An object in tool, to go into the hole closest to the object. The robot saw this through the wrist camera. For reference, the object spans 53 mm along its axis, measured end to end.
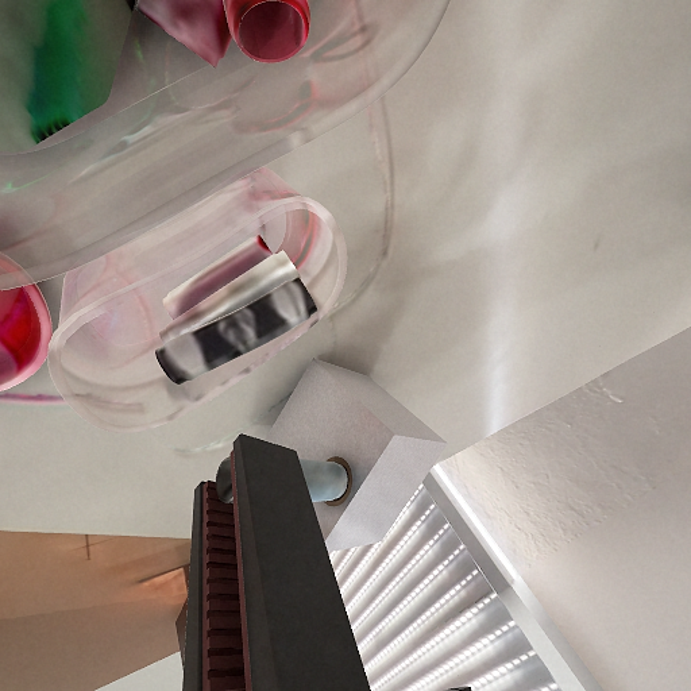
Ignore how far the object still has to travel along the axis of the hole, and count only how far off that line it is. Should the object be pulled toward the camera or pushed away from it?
pushed
